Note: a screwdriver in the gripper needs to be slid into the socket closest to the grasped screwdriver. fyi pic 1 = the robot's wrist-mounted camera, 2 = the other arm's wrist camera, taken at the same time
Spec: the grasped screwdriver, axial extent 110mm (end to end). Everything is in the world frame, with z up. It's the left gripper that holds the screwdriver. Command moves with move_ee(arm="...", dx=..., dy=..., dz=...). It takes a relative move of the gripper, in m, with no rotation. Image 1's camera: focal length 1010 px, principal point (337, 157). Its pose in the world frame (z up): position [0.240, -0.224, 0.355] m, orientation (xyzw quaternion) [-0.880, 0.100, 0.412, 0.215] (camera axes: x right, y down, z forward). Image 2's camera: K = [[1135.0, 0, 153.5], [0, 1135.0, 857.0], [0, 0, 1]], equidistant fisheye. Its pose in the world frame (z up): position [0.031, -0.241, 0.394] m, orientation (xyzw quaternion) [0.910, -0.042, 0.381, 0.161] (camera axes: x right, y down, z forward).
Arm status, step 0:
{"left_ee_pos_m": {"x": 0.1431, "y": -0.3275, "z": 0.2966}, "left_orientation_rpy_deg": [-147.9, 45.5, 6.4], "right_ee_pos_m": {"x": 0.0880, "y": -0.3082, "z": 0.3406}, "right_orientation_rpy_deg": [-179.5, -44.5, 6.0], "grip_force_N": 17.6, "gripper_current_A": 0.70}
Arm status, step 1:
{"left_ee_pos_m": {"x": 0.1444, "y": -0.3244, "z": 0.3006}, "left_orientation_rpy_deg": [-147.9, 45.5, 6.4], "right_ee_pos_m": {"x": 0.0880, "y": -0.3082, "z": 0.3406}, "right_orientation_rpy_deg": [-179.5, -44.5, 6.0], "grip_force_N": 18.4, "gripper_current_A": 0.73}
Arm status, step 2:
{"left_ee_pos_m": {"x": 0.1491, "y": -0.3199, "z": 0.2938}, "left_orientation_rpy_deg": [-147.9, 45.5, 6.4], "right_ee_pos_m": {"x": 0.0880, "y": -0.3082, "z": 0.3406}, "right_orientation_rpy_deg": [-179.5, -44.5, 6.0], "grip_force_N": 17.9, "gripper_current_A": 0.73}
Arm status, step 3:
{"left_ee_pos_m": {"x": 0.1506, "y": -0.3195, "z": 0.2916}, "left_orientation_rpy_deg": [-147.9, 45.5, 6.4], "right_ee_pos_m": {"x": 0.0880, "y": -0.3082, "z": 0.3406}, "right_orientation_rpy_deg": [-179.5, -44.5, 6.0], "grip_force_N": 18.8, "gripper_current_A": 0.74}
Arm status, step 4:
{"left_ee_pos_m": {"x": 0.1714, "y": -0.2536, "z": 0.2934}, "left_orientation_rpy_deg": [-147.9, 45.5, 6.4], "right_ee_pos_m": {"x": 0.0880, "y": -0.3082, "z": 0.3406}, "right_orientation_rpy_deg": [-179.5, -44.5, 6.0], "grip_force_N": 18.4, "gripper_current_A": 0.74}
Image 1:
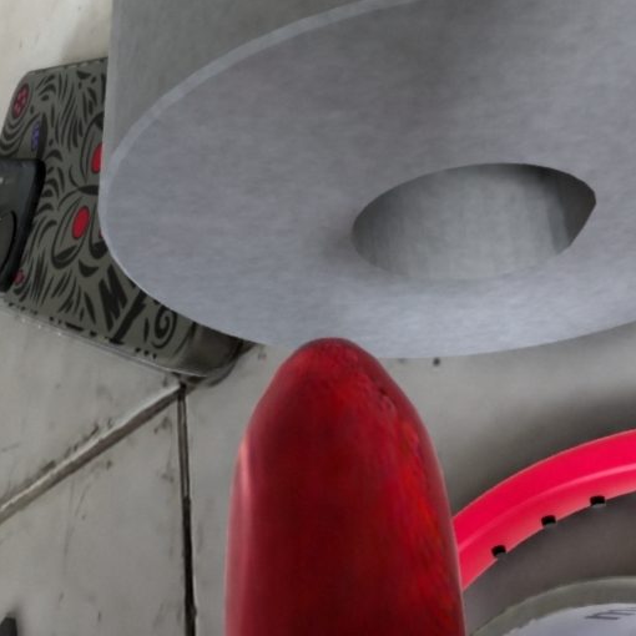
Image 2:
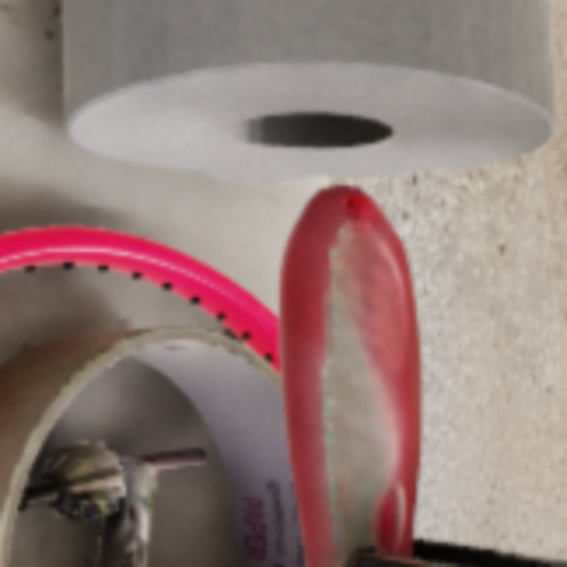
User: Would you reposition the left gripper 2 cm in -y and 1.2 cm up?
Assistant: move_ee(arm="left", dx=0.0000, dy=-0.0200, dz=0.0120)
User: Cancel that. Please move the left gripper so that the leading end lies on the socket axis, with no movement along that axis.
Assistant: move_ee(arm="left", dx=0.0102, dy=0.0010, dz=-0.0125)
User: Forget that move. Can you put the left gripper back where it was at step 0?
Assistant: move_ee(arm="left", dx=-0.0283, dy=-0.0739, dz=0.0032)
